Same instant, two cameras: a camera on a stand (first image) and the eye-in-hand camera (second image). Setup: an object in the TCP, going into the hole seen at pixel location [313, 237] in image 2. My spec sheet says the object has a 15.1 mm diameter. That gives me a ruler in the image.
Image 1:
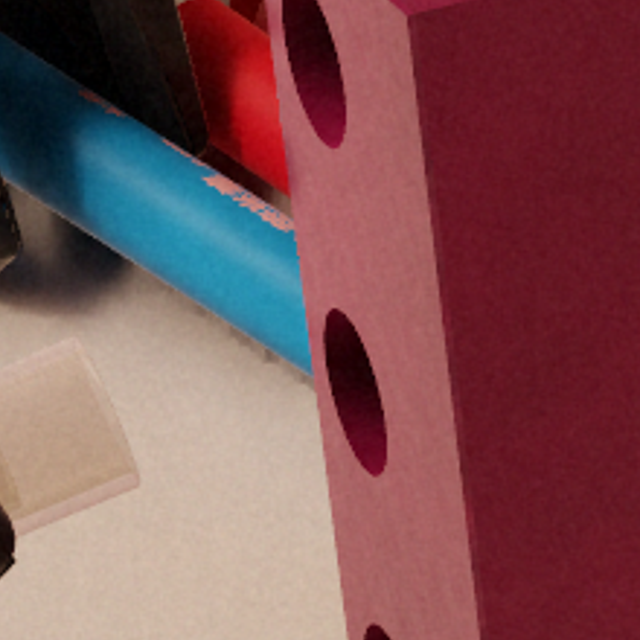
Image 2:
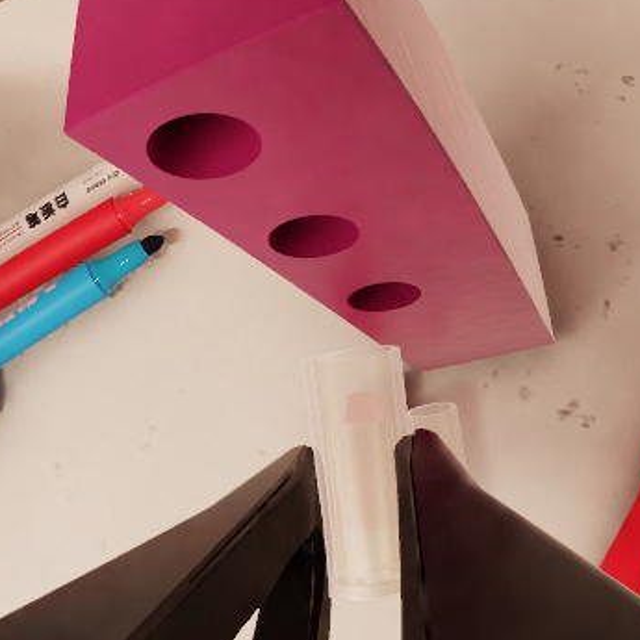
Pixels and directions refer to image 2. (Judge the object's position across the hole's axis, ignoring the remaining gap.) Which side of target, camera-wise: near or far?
Near.
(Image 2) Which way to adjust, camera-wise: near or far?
Far.
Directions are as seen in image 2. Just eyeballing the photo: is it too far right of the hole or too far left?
It's too far right.
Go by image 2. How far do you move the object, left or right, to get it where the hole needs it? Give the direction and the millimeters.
4.0 mm left
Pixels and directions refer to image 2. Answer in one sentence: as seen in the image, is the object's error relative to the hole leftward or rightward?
Its error is rightward.
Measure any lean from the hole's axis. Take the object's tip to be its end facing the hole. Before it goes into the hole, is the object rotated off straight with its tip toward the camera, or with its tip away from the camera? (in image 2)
It's rotated with its tip toward the camera.
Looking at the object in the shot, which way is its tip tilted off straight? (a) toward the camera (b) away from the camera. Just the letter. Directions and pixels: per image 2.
a
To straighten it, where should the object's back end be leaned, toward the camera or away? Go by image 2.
It should be leaned toward the camera.
